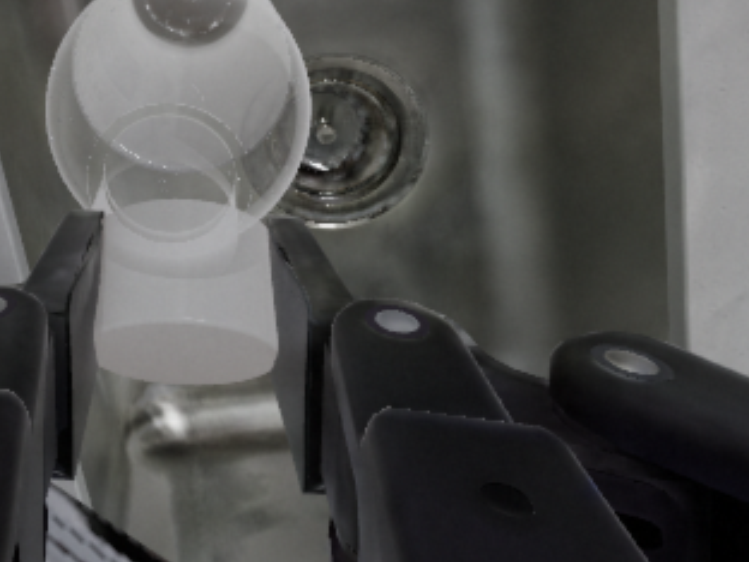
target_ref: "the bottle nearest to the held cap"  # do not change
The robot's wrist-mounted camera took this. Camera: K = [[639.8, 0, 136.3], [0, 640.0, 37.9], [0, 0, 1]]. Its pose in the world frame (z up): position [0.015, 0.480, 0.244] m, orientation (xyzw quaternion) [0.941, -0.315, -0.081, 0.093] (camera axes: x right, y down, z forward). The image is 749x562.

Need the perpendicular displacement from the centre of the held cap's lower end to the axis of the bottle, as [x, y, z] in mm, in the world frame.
[-2.5, 2.1, 0.0]
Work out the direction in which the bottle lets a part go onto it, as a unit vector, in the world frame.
[0.00, 0.00, -1.00]
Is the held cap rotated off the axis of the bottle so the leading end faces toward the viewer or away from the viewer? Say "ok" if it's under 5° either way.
toward
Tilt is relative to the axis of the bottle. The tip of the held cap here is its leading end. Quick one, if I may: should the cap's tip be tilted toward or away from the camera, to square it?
Away
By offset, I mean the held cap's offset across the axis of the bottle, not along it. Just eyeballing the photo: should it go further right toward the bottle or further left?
It should go further left.
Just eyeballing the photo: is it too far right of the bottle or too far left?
It's too far right.
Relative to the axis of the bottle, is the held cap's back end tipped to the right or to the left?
right
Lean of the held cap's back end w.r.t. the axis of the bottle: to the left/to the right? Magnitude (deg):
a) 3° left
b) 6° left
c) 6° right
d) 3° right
d
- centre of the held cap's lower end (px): (182, 243)
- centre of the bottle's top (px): (168, 185)
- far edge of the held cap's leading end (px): (176, 278)
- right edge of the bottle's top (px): (252, 192)
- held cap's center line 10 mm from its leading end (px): (181, 304)
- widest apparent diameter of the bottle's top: 168 px
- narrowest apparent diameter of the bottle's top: 153 px
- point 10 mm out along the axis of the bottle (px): (165, 209)
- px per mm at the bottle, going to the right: 5.1
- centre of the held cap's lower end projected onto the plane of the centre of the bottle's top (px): (184, 186)
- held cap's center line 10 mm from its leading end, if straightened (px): (180, 278)
